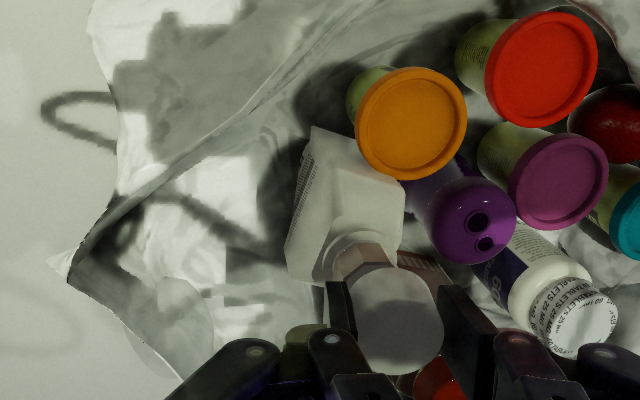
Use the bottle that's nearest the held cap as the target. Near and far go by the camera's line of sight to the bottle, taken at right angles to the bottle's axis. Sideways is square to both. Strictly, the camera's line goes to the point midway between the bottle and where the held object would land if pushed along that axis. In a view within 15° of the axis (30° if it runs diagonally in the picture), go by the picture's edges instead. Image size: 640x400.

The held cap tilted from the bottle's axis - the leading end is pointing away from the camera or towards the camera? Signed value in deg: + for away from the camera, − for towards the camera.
+6
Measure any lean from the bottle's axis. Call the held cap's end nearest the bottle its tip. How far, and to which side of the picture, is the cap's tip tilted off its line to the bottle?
6° to the right
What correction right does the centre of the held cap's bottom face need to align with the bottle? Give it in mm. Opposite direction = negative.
-2.5
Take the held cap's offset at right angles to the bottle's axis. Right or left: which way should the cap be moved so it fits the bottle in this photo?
left
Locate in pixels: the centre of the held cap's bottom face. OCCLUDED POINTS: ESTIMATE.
(388, 305)
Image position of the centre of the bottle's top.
(372, 289)
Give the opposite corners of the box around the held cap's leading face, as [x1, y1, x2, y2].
[344, 267, 431, 341]
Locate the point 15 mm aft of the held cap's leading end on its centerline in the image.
(395, 333)
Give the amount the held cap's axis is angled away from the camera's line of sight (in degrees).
35°
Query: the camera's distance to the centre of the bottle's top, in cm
18.1 cm
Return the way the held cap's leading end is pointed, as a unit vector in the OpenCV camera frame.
[-0.03, -0.37, 0.93]
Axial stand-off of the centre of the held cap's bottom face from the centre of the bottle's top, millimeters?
10.9 mm
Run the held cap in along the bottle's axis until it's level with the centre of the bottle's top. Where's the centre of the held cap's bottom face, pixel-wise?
(379, 287)
